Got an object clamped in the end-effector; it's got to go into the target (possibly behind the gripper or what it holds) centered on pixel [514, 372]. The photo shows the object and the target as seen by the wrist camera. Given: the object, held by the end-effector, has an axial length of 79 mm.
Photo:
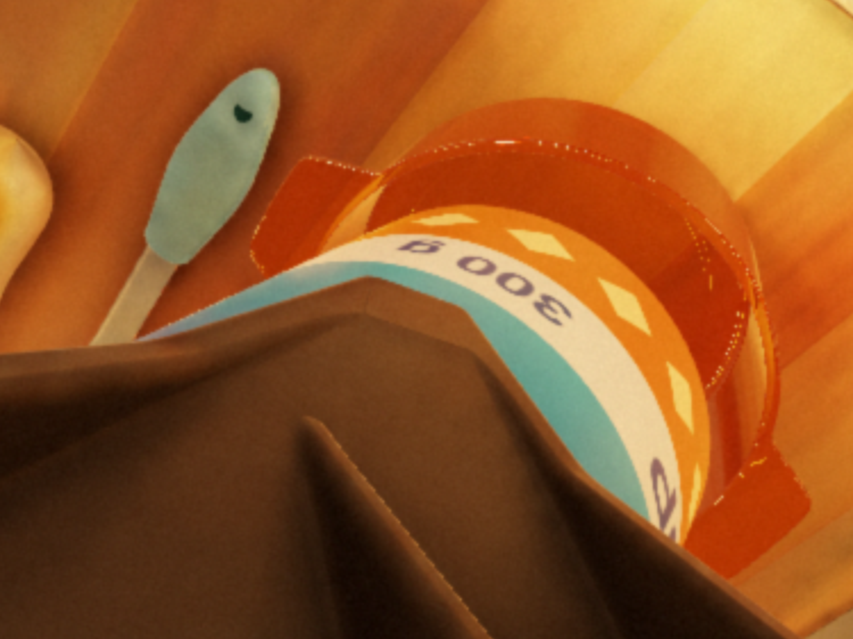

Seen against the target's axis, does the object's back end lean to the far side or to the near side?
near side
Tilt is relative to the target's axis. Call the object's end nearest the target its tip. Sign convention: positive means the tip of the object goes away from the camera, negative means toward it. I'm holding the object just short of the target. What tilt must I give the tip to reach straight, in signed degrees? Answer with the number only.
-6
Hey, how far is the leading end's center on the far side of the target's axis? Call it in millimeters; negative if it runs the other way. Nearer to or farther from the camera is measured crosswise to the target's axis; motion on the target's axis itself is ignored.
-6
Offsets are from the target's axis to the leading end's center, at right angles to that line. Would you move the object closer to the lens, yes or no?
No
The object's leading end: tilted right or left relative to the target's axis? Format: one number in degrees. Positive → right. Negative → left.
11
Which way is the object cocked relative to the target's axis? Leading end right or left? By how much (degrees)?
right, 11°
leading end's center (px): [483, 414]
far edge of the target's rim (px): [451, 540]
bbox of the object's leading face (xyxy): [298, 206, 709, 612]
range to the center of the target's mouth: 18.7 cm
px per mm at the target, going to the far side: 4.9
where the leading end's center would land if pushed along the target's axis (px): [511, 341]
